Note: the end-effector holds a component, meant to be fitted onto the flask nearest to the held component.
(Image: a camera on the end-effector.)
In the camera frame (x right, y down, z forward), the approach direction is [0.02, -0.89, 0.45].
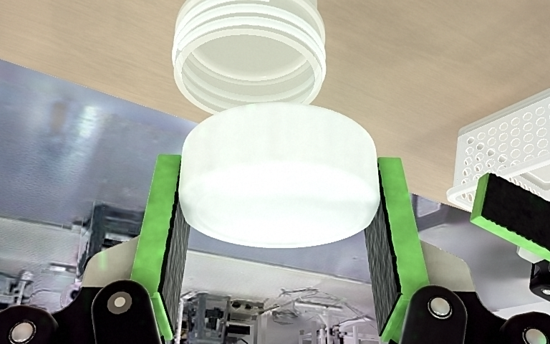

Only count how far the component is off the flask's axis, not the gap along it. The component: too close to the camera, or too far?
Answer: Too far
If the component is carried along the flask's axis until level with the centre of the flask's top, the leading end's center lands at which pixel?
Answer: (280, 84)
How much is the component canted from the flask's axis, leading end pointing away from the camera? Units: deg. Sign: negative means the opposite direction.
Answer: +1.2
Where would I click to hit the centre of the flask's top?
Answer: (247, 80)
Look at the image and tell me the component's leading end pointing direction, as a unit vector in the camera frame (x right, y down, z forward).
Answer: [0.01, -0.88, 0.47]
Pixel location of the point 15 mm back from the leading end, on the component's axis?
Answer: (278, 204)
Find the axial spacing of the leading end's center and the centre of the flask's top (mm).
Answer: 25 mm
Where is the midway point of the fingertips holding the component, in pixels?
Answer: (278, 173)
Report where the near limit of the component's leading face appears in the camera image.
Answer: (284, 99)
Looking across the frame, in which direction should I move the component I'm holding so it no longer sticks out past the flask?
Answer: To the left.
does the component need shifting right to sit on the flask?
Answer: no
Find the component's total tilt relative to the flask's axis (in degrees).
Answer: 1.2 degrees
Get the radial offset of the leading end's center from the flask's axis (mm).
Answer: 10 mm
